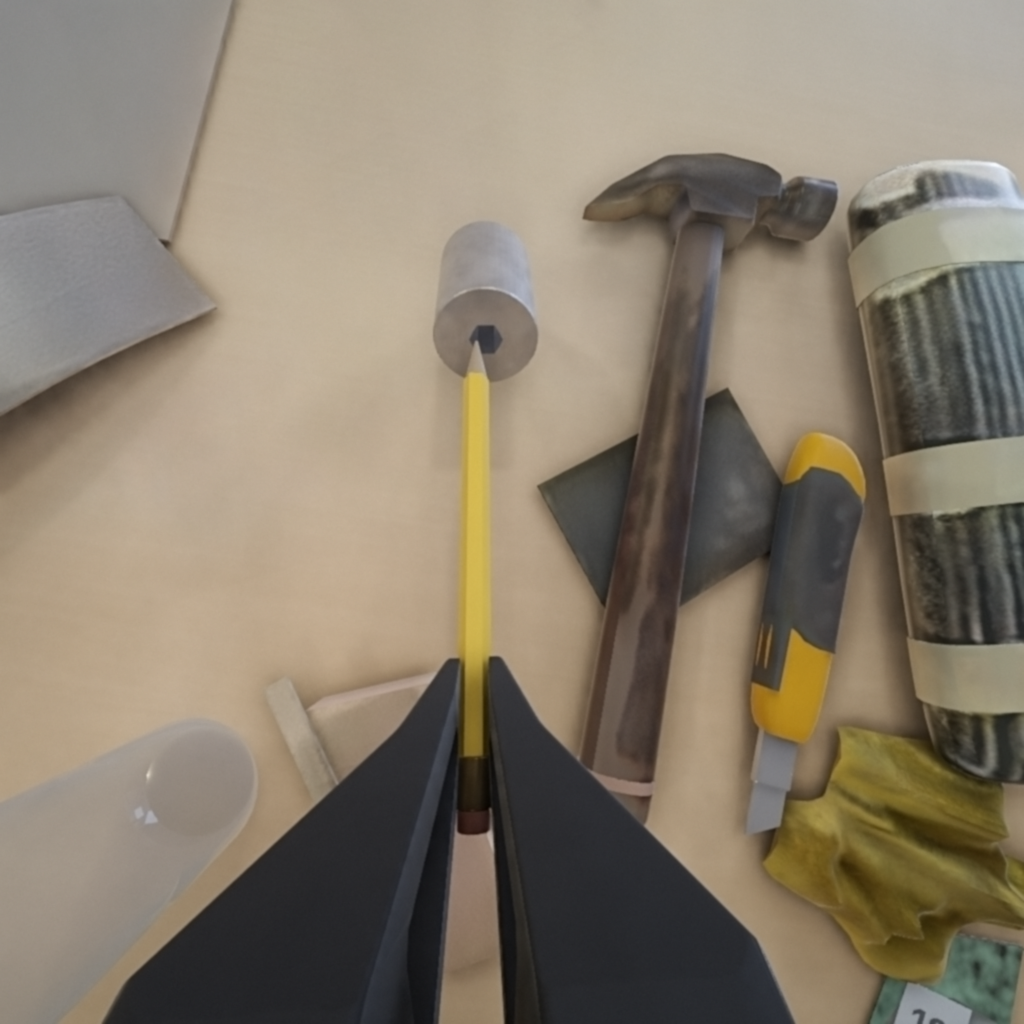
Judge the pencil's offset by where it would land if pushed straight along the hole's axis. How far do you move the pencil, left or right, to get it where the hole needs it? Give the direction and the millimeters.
3 mm right
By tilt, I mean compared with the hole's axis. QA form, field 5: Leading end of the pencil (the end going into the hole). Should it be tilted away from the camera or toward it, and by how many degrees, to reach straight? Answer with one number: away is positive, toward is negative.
13°
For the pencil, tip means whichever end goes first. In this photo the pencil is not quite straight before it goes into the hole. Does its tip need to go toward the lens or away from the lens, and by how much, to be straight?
Away from the lens, 13°
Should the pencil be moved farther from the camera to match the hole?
Yes
